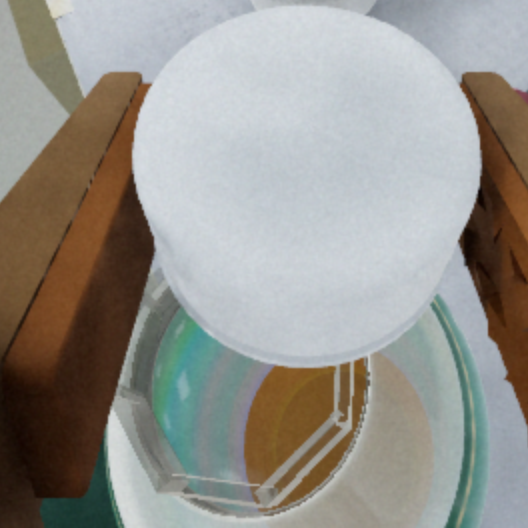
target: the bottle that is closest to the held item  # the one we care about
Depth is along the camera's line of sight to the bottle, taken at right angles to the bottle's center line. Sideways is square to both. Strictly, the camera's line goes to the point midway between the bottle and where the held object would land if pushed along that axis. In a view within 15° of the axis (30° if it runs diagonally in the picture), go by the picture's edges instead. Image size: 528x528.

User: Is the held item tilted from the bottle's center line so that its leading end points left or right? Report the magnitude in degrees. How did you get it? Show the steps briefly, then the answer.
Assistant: Leading end at [302, 206]
10 mm back along its center line: [304, 157]
If it were straight, that would be at [291, 164]
The difference has a component of 15.0 px right
At about 10.92 px/mm, that's 15.0 / 10.92 = 1.4 mm
Its tail end leans asin(1.4 / 10) = 8° that way, so its leading end points left
=> 8° left

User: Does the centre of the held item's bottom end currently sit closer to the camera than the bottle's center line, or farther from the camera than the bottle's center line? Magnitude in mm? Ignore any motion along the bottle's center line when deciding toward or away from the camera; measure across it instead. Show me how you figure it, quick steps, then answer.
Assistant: Leading end at [302, 206], bottle at [229, 350]
Gap along the axis ≈ 4.1 mm
Pushed straight on, it lands at [306, 220]
Its miss has a component of 69.1 px farther from the camera
Scale that way ≈ 9.68 px/mm
Offset = 69.1 / 9.68 = 7.1 mm
=> 7.1 mm farther
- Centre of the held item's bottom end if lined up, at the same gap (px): [220, 342]
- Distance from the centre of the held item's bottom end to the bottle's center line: 14.9 mm
